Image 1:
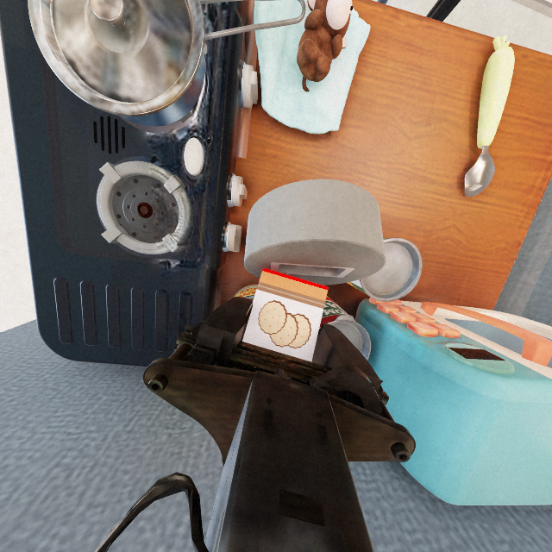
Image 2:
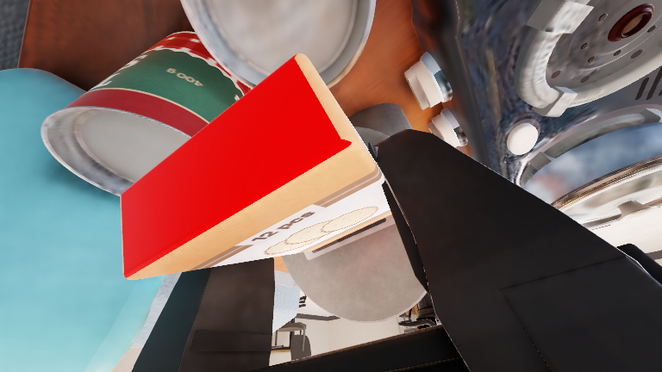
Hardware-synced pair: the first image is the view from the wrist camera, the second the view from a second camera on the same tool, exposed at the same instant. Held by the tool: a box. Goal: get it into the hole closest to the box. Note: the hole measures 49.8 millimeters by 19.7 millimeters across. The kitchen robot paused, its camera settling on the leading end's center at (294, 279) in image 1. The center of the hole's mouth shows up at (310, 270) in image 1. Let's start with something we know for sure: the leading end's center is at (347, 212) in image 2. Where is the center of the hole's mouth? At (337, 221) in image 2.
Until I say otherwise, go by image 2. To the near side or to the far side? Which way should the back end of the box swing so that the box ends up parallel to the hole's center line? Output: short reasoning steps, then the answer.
Leading end at (347, 212)
50 mm back along its center line: (281, 195)
If it were straight, that would be at (255, 229)
The difference has a component of 26.5 px to the near side
At about 2.58 px/mm, that's 26.5 / 2.58 = 10.3 mm
Its back end leans asin(10.3 / 50) = 12° that way, so its leading end points to the far side
Final answer: far side
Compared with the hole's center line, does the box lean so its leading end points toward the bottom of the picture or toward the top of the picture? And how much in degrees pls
8° down
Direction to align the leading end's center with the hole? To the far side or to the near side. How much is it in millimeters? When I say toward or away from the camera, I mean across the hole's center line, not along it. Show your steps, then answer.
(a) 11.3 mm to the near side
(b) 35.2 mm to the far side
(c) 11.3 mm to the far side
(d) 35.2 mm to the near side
Image 2: leading end at (347, 212), hole at (337, 221)
Image 1: leading end at (294, 279), hole at (310, 270)
Let g be the gap along the axis, d the offset away from image 2's camera, and s the offset downward in image 2
s ≈ -3.3 mm
In image 2 it looks -5.4 mm out along the axis: 0.54 g + 0.84 d + 0.02 s = -5.4
In image 1 it looks 6.5 mm out along the axis: 0.95 g + 0.15 d - 0.27 s = 6.5
Solving: g = 7.7 mm, d = -11.3 mm
Final answer: c
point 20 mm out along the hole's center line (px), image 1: (310, 296)
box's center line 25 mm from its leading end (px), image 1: (286, 312)
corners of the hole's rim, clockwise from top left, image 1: (279, 263), (347, 268), (336, 276), (276, 272)
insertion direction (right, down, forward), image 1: [0.04, -0.96, 0.28]
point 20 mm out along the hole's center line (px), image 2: (313, 227)
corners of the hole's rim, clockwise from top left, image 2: (299, 222), (368, 183), (386, 221), (311, 254)
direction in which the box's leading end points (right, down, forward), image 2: [0.40, 0.20, 0.89]
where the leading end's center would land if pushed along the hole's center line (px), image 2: (354, 211)
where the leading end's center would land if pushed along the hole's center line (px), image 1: (295, 269)
